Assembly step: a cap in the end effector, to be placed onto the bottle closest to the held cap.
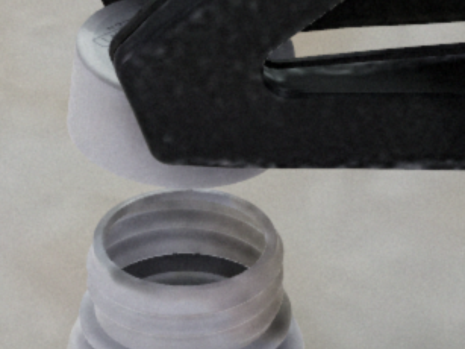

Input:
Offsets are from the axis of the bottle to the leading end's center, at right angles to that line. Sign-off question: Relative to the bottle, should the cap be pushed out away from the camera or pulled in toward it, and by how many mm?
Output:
In toward the camera, 2.4 mm
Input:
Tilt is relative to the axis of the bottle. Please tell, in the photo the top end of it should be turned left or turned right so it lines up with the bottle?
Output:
left
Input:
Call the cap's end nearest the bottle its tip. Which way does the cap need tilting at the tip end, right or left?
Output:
Right
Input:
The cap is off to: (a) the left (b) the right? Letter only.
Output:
a
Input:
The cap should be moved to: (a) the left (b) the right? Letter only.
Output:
b
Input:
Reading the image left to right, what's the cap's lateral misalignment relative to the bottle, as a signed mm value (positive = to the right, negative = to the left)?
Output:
-0.6 mm
